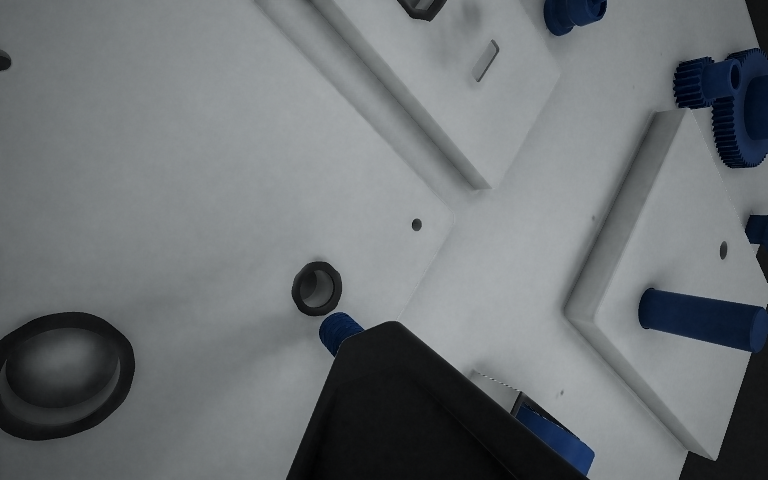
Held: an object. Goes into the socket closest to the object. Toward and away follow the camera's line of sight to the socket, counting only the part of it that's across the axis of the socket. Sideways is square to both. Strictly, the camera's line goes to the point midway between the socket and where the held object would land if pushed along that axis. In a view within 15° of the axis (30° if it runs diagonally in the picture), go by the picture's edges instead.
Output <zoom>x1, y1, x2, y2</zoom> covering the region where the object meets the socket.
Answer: <zoom>240, 250, 390, 400</zoom>
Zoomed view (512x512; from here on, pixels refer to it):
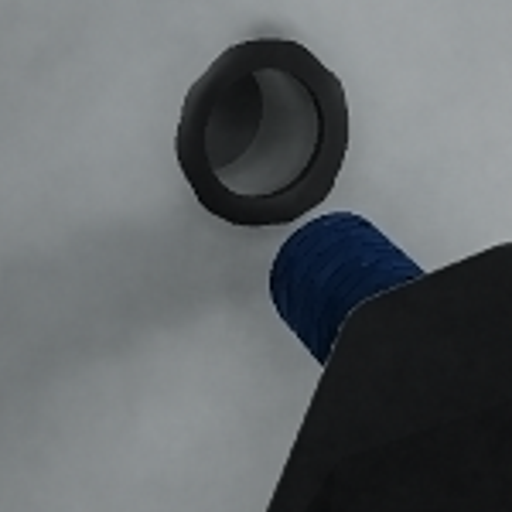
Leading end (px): x=327, y=270
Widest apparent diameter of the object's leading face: 130 px
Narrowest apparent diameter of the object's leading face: 109 px

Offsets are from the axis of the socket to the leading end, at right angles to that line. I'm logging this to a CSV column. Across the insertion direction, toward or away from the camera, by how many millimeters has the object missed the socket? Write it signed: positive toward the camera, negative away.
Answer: -4.0

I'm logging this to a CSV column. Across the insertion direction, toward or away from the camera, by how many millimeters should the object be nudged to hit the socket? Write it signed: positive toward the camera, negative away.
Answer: 4.0
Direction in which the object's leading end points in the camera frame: [-0.46, -0.18, 0.87]
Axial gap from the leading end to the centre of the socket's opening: 7.8 mm

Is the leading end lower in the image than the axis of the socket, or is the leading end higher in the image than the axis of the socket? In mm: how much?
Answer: 6.5 mm lower

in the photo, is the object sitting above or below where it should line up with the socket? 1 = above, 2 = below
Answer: 2

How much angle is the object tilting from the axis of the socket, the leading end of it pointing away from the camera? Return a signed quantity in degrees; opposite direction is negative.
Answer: +2

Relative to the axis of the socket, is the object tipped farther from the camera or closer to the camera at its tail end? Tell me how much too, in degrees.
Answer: 2° closer

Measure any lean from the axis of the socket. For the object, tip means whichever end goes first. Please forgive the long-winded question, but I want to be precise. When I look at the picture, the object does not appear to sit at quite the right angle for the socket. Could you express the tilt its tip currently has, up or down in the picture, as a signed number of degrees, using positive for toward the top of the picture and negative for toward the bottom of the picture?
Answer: +8°

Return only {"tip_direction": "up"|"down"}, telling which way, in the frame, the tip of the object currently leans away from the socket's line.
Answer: {"tip_direction": "up"}
